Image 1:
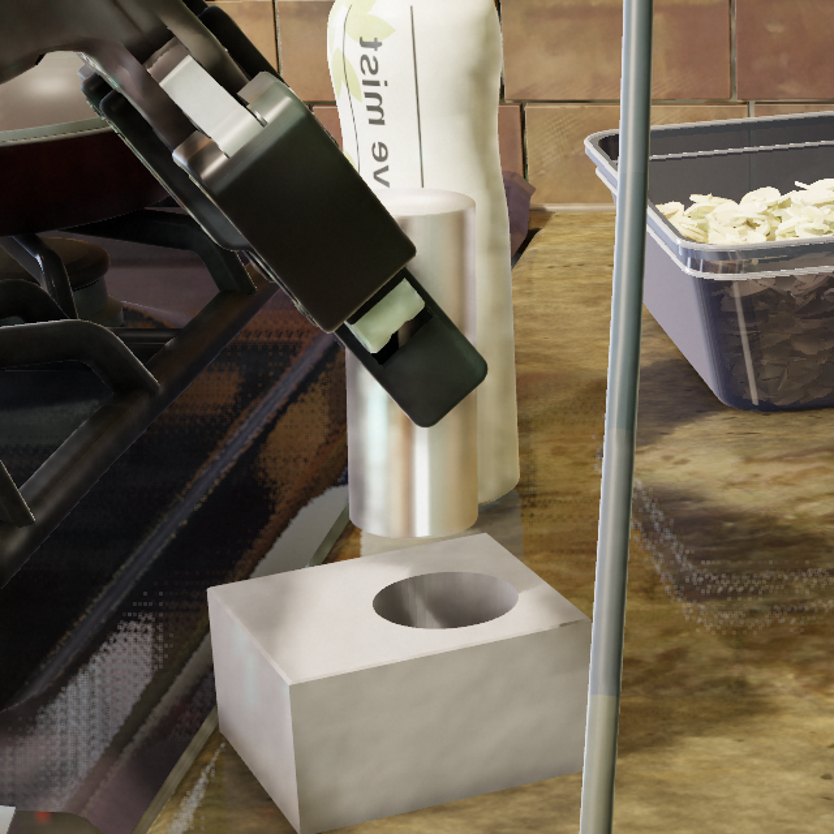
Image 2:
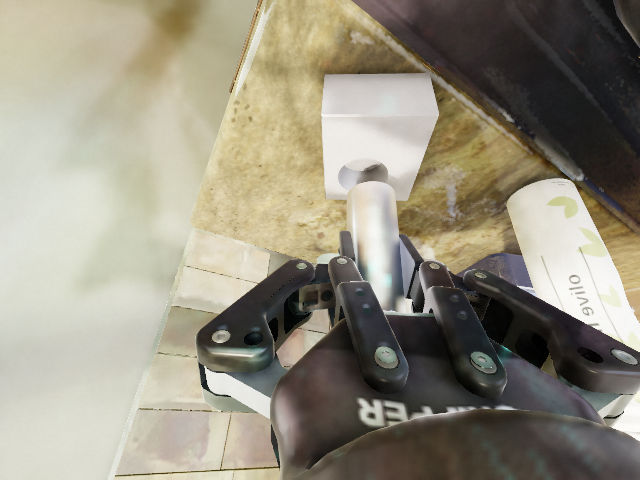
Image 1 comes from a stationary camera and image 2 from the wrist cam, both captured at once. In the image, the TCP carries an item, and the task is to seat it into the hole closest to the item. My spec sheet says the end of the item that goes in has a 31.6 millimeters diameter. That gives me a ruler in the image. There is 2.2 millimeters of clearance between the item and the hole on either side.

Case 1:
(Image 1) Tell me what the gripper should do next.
Tilt the item's tail end 3° left, pivoting on its leading end. Shift the item 7 mm right and 2 mm closer to the camera. Then push it straight in.
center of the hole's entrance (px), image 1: (445, 599)
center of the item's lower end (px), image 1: (413, 518)
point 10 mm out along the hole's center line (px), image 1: (443, 562)
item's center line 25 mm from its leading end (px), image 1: (413, 420)
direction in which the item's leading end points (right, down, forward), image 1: [0.00, 0.96, 0.29]
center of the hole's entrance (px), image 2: (362, 177)
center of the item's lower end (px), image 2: (370, 195)
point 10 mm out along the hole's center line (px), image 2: (363, 188)
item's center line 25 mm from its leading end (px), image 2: (371, 229)
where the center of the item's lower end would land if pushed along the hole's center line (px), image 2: (369, 171)
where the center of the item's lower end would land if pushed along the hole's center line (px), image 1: (418, 598)

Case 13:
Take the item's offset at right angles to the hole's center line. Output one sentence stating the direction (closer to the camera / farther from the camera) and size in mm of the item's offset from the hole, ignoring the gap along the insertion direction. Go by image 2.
The item is 5 mm closer to the camera.

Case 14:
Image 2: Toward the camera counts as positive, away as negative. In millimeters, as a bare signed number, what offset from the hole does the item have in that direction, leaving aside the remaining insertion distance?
5
